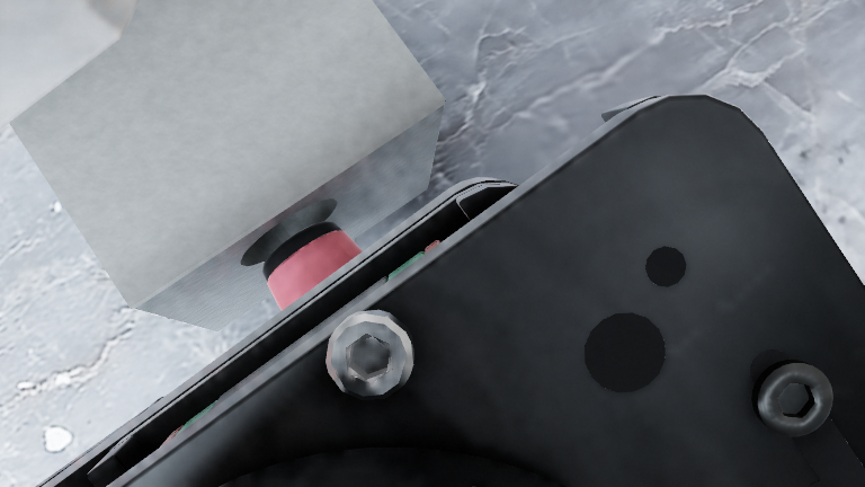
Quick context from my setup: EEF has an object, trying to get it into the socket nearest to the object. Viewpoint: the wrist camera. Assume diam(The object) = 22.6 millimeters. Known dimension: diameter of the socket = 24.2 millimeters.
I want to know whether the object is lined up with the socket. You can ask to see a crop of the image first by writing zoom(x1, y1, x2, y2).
zoom(200, 110, 380, 290)
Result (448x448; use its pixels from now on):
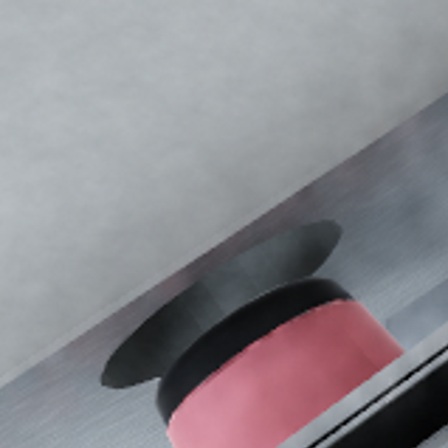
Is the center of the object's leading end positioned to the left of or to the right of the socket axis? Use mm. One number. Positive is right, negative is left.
-0.2
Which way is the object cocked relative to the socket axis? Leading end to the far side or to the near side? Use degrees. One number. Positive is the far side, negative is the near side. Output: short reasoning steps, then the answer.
If it were straight, the object would be seen about 77° from end-on
It's seen about 77° from end-on
Its back end leans 77 - 77 = 0°
Answer: 0
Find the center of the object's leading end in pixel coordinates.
(235, 326)
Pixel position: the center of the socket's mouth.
(224, 305)
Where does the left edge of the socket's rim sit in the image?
(103, 386)
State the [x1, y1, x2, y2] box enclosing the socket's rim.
[101, 220, 342, 388]
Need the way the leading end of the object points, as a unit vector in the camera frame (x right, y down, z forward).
[-0.59, -0.80, 0.12]
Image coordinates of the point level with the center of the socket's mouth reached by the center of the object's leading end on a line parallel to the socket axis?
(218, 302)
